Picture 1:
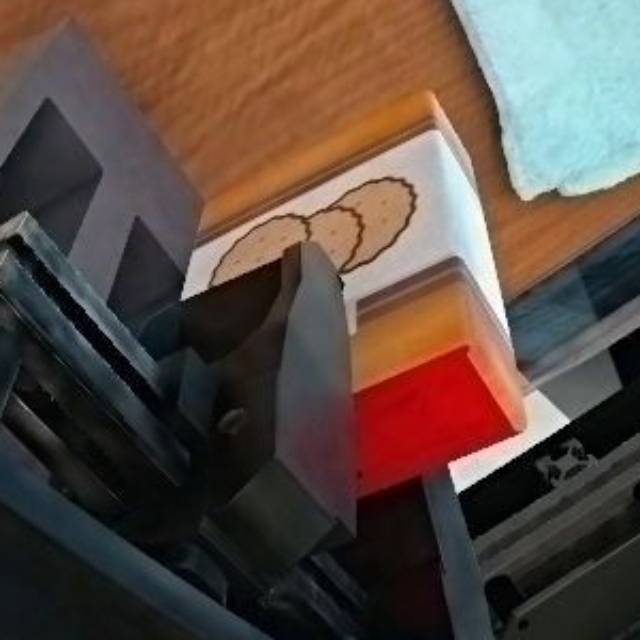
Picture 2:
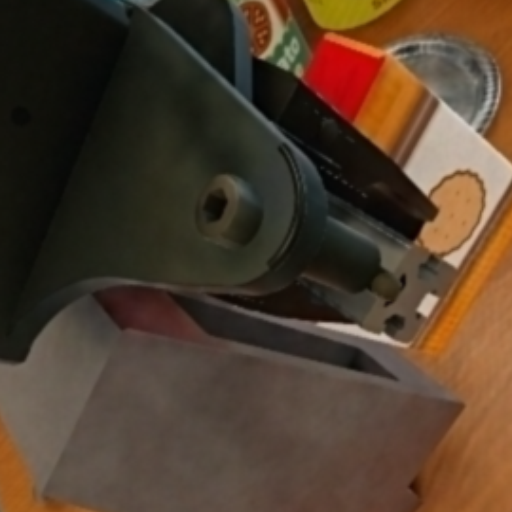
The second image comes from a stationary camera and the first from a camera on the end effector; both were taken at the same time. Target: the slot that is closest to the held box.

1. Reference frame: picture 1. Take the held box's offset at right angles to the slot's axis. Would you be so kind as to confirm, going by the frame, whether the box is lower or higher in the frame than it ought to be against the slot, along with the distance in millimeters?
Lower, 3.3 mm

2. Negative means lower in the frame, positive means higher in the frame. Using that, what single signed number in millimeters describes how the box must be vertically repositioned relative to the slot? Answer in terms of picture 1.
+3.3 mm

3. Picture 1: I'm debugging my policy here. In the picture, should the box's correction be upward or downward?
Upward

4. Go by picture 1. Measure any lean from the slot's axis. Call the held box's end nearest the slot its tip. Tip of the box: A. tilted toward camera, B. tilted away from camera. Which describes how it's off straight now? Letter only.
B

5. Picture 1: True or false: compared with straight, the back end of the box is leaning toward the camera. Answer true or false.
true

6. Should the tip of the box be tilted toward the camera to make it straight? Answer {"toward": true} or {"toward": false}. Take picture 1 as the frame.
{"toward": true}

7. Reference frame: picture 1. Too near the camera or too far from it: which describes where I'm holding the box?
Too far from it.

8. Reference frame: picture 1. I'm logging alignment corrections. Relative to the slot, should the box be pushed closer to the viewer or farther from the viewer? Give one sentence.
It should be pushed closer to the viewer.

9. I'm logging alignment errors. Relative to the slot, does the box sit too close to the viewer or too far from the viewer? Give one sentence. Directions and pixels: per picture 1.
It sits too far from the viewer.
